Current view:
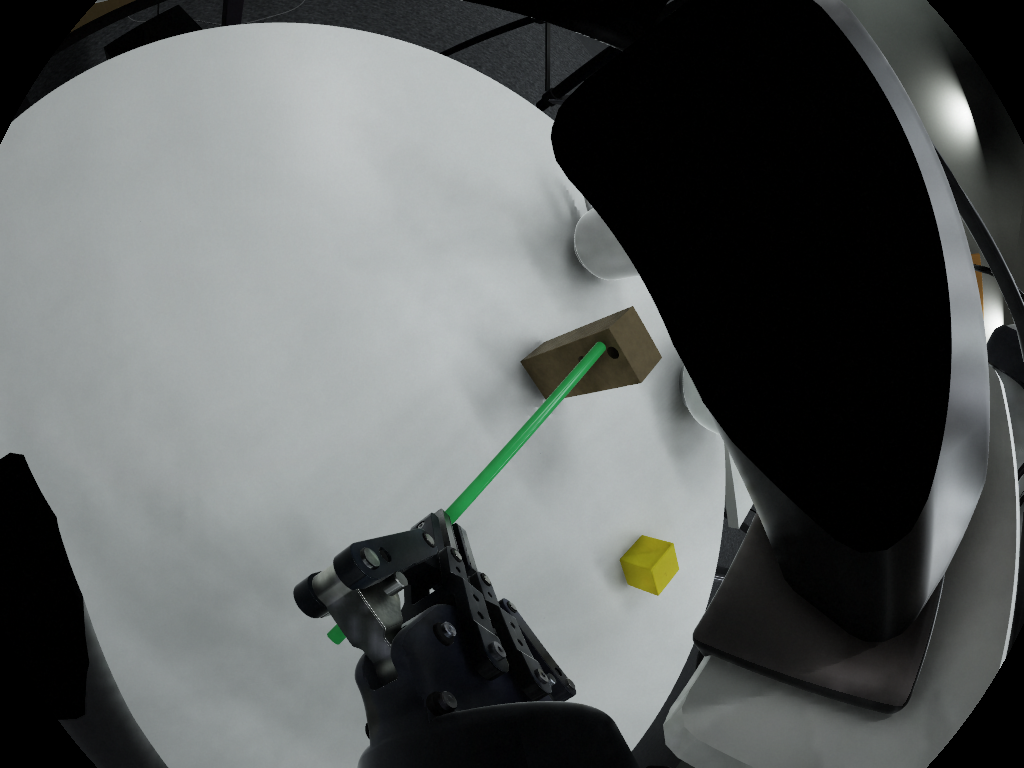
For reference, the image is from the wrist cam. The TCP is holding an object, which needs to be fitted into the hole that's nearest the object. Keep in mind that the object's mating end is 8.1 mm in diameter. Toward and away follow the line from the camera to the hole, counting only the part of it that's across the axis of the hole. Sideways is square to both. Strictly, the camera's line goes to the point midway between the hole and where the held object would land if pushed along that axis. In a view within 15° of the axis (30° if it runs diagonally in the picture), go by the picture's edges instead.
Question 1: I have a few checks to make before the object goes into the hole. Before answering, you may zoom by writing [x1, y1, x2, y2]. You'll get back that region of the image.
[550, 270, 650, 370]
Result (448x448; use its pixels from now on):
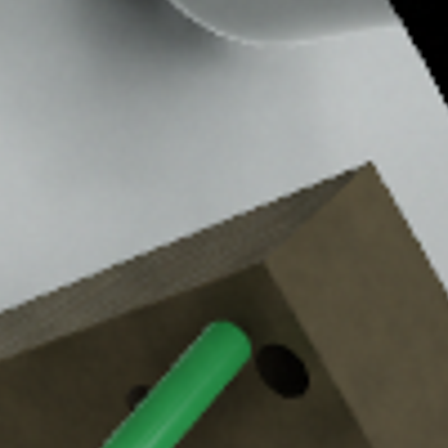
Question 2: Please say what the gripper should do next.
Tilt the object's tail end 4° up in the image and 3° closer to the camera, pivoting on its leading end. Move the object 9 mm down in the image. Then guide it straight in.
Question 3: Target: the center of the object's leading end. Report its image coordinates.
[229, 341]
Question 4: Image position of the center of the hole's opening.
[282, 371]
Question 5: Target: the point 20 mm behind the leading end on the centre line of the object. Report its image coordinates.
[161, 420]
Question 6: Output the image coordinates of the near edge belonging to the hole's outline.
[298, 356]
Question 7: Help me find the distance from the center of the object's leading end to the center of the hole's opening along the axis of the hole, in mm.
3 mm
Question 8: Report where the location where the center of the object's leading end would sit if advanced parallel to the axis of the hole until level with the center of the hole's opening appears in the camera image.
[240, 330]
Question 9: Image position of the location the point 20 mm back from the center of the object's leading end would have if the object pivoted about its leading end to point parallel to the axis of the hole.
[157, 410]
